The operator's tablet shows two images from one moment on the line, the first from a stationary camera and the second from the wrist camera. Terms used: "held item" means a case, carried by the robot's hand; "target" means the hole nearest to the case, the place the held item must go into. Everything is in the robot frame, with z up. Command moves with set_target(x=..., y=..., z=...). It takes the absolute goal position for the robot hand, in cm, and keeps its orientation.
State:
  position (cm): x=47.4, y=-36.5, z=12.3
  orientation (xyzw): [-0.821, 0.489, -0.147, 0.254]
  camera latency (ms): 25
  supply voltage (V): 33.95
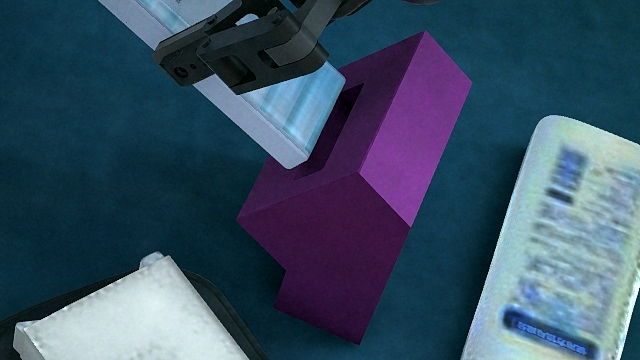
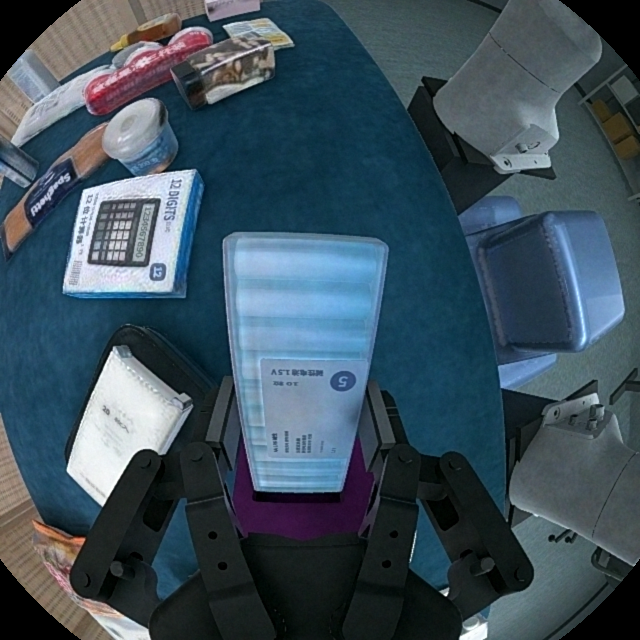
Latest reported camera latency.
25 ms
